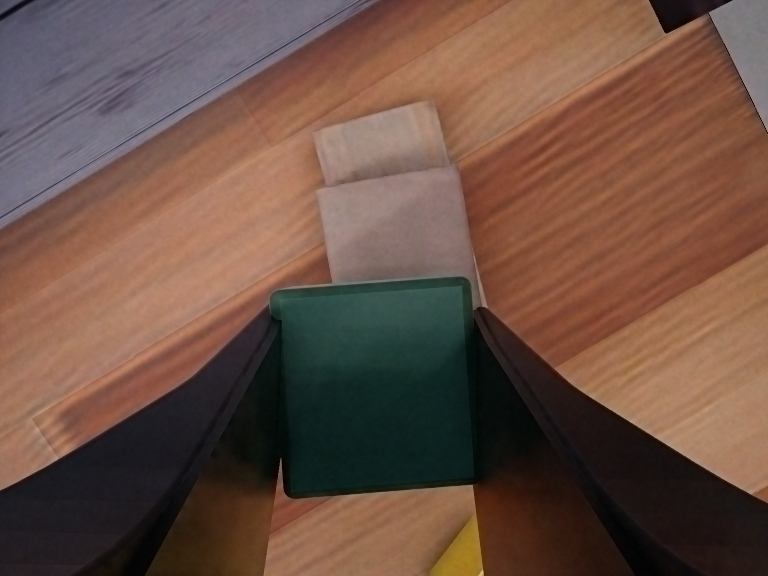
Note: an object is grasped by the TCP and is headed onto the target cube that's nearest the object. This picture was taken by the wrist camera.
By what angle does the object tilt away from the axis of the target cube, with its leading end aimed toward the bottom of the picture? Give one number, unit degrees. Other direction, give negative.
5
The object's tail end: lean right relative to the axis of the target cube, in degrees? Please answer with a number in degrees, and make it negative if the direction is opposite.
0
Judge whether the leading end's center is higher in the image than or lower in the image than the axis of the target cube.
Lower
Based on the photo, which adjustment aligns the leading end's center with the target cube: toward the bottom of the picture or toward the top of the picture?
Up
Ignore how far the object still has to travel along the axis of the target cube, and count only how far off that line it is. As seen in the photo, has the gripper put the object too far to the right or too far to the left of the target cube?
It has put it too far to the left.
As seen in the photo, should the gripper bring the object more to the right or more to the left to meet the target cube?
It should bring it more to the right.
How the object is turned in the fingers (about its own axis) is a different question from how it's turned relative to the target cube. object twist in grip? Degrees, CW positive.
-6°
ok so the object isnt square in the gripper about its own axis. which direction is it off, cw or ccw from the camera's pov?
ccw
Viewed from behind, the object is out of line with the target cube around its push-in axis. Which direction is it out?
Clockwise
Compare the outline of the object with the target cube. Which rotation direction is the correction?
Counterclockwise
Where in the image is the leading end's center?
(373, 365)
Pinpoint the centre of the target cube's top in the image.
(400, 250)
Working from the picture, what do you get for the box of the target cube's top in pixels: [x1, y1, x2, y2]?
[314, 162, 483, 338]
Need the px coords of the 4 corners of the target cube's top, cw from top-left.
(314, 188), (458, 162), (483, 312), (342, 338)
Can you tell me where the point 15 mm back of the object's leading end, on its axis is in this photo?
(375, 377)
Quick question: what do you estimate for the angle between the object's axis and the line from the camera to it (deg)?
7
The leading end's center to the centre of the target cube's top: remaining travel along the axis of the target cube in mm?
Unclear from nearly end-on: probably 17 to 35 mm. A side view would settle it.
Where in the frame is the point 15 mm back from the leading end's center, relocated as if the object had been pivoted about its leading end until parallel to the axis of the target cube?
(375, 385)
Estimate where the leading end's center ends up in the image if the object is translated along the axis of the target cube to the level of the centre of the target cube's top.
(372, 342)
